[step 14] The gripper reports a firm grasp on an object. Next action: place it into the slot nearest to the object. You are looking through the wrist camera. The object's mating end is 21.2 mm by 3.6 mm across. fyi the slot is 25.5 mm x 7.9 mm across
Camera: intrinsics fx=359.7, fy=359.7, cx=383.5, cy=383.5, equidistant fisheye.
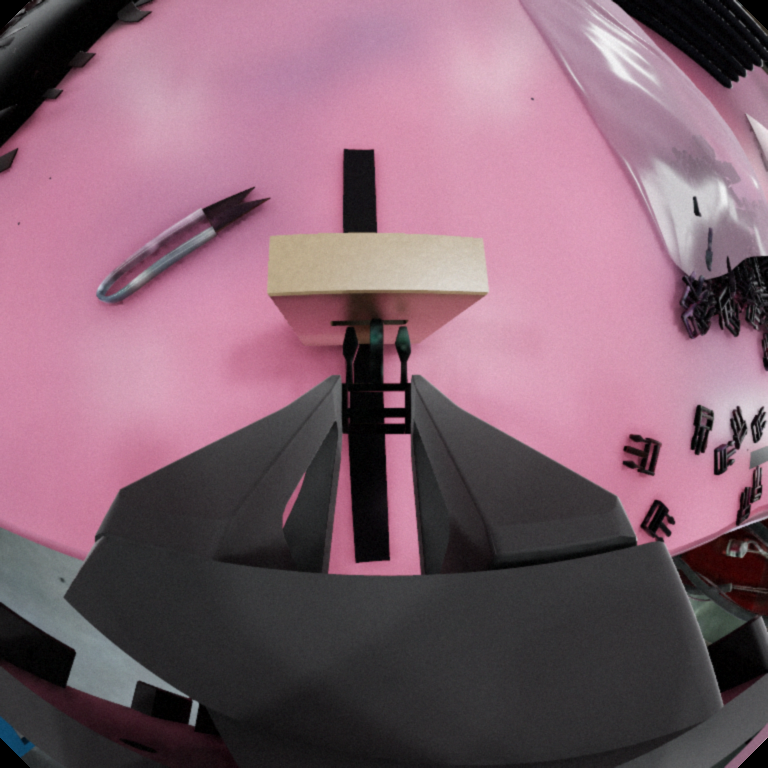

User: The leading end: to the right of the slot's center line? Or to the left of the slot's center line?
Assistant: right
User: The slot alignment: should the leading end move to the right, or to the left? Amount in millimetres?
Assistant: left, 3 mm
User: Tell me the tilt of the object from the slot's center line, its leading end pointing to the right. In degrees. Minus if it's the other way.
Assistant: 2.1
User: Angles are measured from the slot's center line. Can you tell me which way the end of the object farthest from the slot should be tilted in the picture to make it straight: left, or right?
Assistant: Right
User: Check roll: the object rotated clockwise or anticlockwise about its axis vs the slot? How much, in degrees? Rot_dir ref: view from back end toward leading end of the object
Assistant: anticlockwise, 9.3°
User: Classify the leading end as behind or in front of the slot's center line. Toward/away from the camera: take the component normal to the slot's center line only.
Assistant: in front
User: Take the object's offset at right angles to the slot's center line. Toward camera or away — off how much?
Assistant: 5 mm toward the camera.
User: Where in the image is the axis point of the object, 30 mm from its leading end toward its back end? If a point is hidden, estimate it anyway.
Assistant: [376, 415]
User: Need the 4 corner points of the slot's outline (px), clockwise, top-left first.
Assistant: [330, 321], [409, 319], [405, 324], [330, 326]
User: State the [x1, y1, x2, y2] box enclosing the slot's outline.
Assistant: [330, 319, 409, 326]
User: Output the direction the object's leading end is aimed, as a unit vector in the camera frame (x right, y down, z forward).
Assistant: [0.00, -1.00, 0.08]
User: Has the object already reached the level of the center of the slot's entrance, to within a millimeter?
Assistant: yes
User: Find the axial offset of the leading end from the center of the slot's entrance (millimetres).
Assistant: 0 mm
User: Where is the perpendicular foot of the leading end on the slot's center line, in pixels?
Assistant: [369, 323]
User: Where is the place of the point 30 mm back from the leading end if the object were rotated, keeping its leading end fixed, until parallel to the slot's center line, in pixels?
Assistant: [380, 415]
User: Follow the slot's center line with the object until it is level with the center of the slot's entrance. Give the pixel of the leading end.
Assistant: [376, 319]
